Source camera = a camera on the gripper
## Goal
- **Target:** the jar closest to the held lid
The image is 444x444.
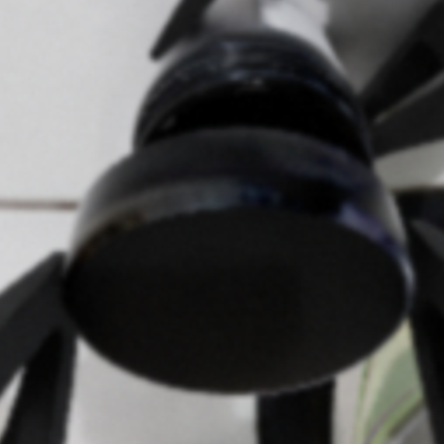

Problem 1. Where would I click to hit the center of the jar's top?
(252, 197)
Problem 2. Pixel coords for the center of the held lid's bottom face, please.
(237, 252)
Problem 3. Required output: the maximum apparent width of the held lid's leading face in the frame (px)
325 px
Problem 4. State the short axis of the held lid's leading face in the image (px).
211 px
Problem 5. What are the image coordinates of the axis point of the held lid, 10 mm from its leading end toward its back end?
(238, 291)
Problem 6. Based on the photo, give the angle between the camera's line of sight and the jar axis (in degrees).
30°
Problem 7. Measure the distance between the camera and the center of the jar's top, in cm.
14.7 cm
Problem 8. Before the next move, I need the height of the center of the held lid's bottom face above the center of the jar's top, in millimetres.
23 mm
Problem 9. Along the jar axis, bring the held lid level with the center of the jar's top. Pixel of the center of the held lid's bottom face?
(237, 195)
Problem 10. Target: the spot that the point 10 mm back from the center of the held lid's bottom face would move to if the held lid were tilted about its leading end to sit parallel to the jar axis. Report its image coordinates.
(237, 282)
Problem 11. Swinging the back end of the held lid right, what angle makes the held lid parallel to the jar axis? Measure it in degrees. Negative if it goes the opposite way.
-1
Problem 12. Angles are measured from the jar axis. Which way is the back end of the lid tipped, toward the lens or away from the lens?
Away from the lens
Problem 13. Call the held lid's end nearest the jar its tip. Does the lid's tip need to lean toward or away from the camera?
It needs to lean away from the camera.
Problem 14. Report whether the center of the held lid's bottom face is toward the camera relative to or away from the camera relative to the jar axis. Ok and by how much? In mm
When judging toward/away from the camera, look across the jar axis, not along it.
Toward, 1 mm
